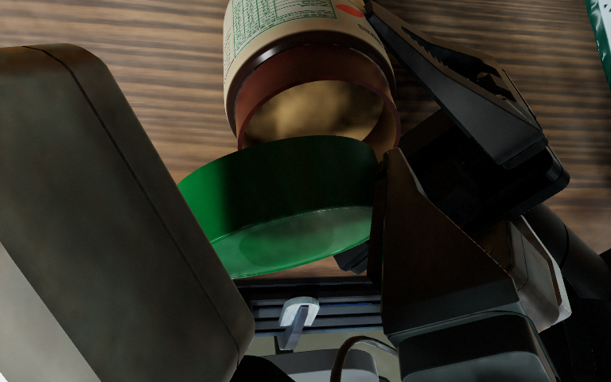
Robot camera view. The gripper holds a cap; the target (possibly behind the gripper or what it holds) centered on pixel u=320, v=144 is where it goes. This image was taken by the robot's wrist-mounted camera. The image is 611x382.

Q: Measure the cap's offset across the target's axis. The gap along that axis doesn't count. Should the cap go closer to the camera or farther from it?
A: Farther

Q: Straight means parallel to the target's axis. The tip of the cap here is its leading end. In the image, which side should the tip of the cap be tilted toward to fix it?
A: Right

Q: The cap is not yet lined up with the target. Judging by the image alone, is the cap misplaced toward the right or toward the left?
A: Toward the left

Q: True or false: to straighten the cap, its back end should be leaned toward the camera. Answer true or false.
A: true
